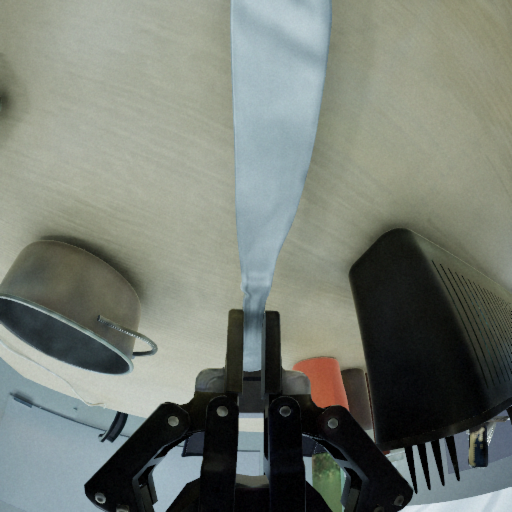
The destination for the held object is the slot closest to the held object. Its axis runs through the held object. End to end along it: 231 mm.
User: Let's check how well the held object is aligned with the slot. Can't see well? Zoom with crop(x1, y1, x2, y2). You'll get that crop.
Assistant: crop(200, 320, 300, 420)
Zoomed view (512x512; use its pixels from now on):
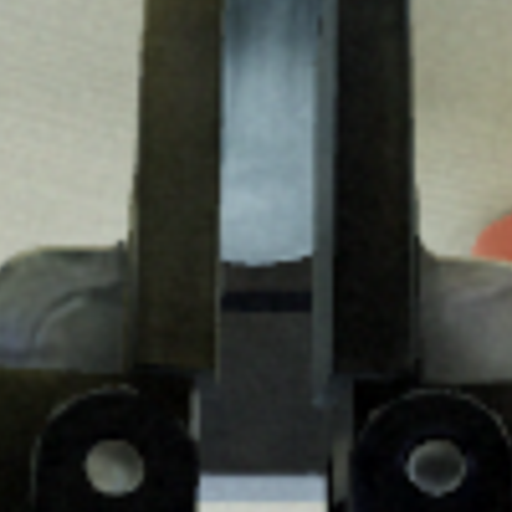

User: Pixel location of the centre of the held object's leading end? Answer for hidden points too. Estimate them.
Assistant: [253, 256]

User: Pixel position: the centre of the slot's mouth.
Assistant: [277, 301]

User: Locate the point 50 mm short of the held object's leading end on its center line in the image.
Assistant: [264, 125]

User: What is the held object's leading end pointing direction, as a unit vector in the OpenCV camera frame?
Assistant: [-0.05, 0.67, 0.74]

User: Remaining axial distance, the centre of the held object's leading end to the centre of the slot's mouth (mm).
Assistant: Can't tell exactly at this size: roughly 14 to 37 mm. A closer look would help.

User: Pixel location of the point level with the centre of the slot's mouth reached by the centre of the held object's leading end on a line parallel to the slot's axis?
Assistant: [244, 296]

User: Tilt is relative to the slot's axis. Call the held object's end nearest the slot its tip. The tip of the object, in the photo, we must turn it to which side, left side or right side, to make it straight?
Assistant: left

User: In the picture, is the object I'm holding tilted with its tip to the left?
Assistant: No
